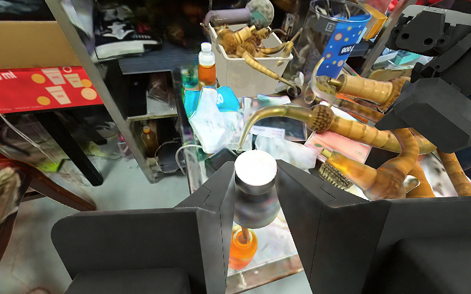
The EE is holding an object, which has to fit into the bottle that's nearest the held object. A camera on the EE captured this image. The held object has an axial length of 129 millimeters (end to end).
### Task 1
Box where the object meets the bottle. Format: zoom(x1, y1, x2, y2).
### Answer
zoom(190, 190, 290, 290)
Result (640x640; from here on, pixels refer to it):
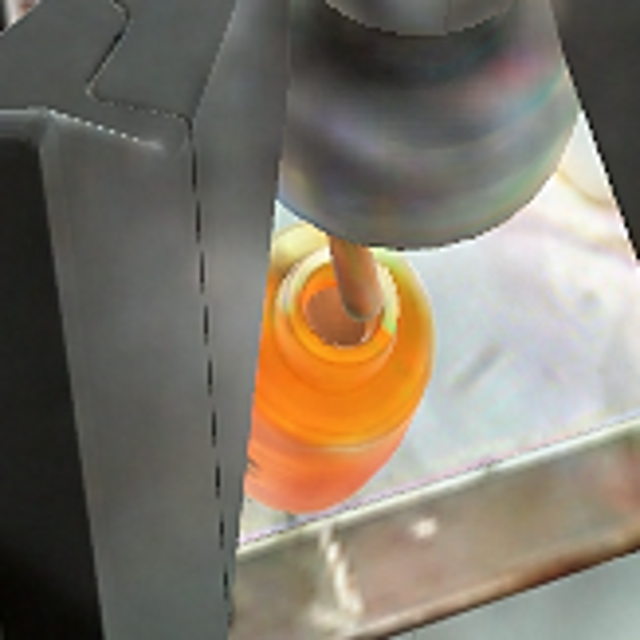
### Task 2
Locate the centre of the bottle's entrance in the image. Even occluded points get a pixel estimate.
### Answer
[342, 302]
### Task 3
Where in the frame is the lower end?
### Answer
[361, 300]
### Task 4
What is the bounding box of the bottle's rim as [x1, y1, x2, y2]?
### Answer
[302, 260, 383, 346]
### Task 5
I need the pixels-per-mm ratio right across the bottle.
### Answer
5.5
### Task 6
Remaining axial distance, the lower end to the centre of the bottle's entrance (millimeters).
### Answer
Can't tell exactly from nearly end-on: roughly 13 to 39 mm. A side view would help.
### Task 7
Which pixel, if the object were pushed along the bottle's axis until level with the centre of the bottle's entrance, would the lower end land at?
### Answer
[339, 343]
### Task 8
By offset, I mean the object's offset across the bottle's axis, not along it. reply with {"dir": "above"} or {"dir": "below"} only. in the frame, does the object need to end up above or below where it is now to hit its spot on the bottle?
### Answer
{"dir": "above"}
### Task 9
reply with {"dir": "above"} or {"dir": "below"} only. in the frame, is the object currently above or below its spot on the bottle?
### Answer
{"dir": "below"}
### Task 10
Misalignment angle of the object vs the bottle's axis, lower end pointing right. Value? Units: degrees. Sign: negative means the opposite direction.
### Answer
6
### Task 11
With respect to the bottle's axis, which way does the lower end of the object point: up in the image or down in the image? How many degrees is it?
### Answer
Down, 2°
